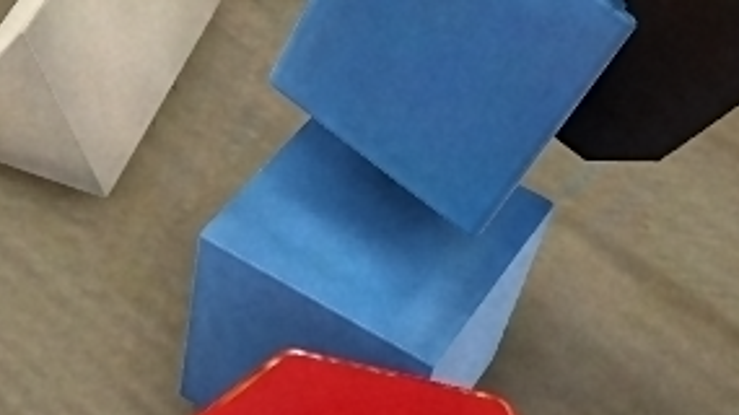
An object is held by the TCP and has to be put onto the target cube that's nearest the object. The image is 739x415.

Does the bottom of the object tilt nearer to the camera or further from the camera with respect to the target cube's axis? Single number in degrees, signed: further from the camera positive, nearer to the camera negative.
-4
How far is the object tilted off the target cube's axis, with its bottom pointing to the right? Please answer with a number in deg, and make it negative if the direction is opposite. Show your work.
Bottom at (423, 104)
10 mm back along its center line: (467, 35)
If it were straight, that would be at (443, 31)
The difference has a component of 24.4 px to the right
At about 9.63 px/mm, that's 24.4 / 9.63 = 2.5 mm
Its top leans asin(2.5 / 10) = 14° that way, so its bottom points to the left
=> -14
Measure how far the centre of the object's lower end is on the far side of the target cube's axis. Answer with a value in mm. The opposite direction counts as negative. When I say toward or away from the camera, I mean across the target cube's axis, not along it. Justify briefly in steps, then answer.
Bottom at (423, 104), target cube at (383, 217)
Gap along the axis ≈ 7.7 mm
Pushed straight on, it lands at (408, 156)
Its miss has a component of 65.9 px further from the camera
Scale that way ≈ 6.29 px/mm
Offset = 65.9 / 6.29 = 10.5 mm
=> 10.5
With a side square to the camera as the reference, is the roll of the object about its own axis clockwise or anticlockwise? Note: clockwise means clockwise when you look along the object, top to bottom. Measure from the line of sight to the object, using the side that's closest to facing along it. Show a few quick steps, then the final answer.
Across its bottom, its midline runs from (324, 29) to (521, 179)
Square to the camera, that would run from (319, 34) to (525, 173)
So it's rolled about 6° clockwise
=> Clockwise
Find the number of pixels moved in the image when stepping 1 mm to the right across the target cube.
9.2
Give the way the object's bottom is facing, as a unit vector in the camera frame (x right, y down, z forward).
[-0.41, 0.53, 0.74]
